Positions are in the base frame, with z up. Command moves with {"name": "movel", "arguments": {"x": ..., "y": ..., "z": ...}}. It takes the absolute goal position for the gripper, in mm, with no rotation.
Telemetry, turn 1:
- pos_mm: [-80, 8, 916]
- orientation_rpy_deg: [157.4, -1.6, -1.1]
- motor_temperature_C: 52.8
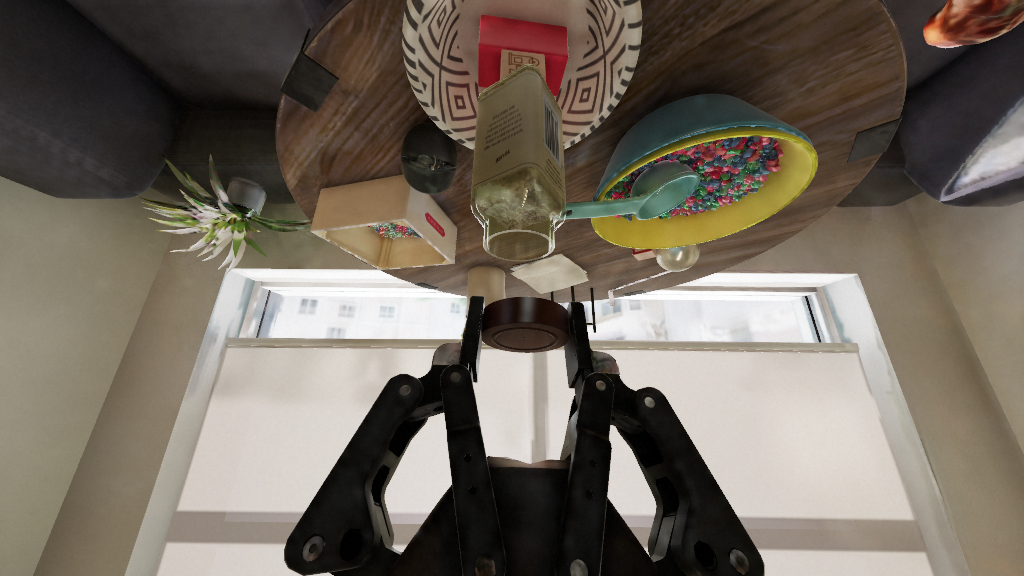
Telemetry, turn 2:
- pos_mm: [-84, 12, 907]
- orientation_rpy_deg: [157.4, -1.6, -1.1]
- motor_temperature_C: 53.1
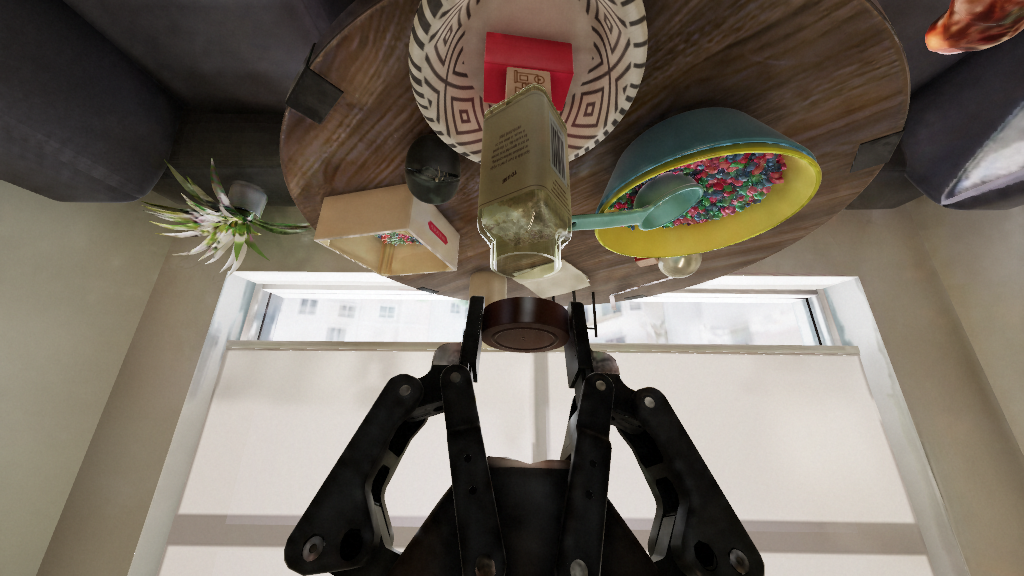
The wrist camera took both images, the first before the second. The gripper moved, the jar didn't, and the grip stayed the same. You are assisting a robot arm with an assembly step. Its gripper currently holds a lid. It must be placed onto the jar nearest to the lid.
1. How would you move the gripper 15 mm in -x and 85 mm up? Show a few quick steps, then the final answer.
Now at [-84, 12, 907]
Move by [-15, 0, 85]
x: -84 - 15 = -99
y: 12 + 0 = 12
z: 907 + 85 = 992
Answer: {"name": "movel", "arguments": {"x": -99, "y": 12, "z": 992}}
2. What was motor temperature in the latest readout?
53.1 C
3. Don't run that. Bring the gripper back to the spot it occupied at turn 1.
{"name": "movel", "arguments": {"x": -80, "y": 8, "z": 916}}
